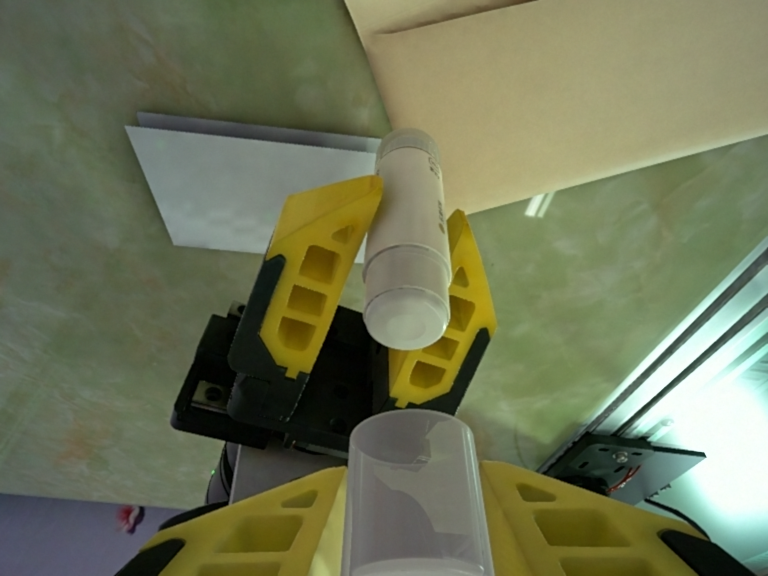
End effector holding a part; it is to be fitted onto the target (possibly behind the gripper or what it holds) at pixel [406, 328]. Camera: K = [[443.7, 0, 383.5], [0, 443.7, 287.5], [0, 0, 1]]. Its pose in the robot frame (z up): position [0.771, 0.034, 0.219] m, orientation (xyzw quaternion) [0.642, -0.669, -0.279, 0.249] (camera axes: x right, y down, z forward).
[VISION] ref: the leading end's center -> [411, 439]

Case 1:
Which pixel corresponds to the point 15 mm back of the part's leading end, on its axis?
[414, 517]

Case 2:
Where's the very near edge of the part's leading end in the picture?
[410, 408]

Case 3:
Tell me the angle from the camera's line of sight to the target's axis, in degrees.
49°

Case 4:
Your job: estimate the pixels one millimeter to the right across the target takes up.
4.0

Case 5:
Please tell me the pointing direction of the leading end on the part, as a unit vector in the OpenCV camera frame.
[0.01, -0.71, 0.71]

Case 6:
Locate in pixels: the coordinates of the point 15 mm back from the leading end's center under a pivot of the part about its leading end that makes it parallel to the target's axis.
[413, 516]

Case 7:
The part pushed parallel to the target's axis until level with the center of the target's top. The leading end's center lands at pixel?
[409, 332]

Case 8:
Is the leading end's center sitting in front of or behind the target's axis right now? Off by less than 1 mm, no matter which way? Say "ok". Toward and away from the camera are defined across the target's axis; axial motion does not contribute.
behind

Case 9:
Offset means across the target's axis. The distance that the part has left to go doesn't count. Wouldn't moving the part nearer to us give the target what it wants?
Yes

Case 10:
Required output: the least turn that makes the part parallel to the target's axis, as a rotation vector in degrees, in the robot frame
[-1, 1, 0]

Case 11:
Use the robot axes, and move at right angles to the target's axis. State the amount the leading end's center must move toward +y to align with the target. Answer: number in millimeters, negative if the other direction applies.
+0.5

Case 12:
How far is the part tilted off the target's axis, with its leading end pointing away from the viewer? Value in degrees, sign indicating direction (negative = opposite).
-1

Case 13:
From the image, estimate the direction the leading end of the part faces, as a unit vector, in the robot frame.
[0.02, 0.02, -1.00]

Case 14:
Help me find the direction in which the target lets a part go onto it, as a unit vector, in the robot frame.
[0.00, 0.00, -1.00]
